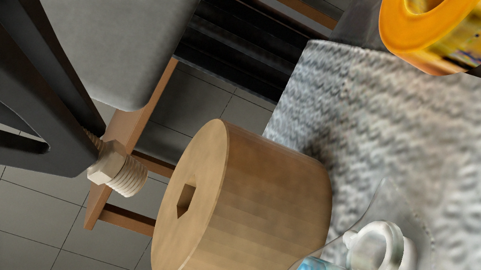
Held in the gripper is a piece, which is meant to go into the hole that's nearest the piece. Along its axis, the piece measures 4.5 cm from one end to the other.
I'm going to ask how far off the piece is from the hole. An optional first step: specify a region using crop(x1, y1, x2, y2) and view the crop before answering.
crop(50, 80, 240, 270)
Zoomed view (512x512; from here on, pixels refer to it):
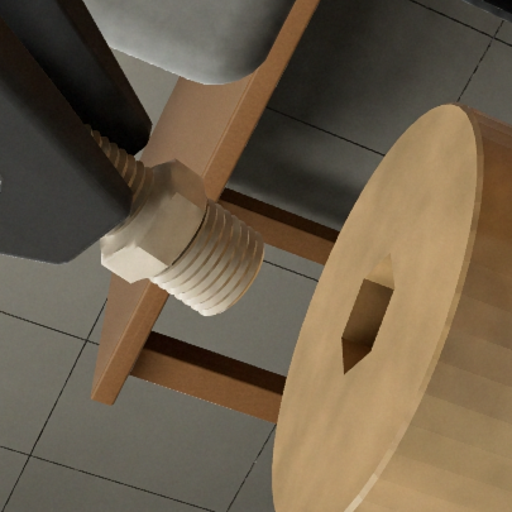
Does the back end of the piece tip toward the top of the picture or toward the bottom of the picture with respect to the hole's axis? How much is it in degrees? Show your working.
Leading end at (233, 275)
10 mm back along its center line: (176, 236)
If it were straight, that would be at (164, 250)
The difference has a component of 16.9 px toward the top of the picture
At about 7.59 px/mm, that's 16.9 / 7.59 = 2.2 mm
Its back end leans asin(2.2 / 10) = 13° that way, so its leading end points toward the bottom of the picture
Final answer: up, 13 deg
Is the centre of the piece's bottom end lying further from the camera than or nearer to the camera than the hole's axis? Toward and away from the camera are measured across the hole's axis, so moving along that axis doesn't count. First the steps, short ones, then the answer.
Leading end at (233, 275), hole at (367, 313)
Gap along the axis ≈ 17.8 mm
Pushed straight in, it lands at (351, 318)
Its miss has a component of 12.5 px further from the camera
Scale that way ≈ 2.06 px/mm
Offset = 12.5 / 2.06 = 6.1 mm
Final answer: further
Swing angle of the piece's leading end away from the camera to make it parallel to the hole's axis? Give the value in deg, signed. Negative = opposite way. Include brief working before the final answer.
If it were straight, the piece would be seen about 79° from end-on
It's seen about 65° from end-on
Its back end leans 79 - 65 = 14° nearer to the camera, so its leading end points further from the camera
Final answer: -14
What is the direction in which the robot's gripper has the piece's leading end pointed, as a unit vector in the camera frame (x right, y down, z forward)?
[0.66, 0.56, 0.50]
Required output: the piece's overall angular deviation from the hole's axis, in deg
19 deg
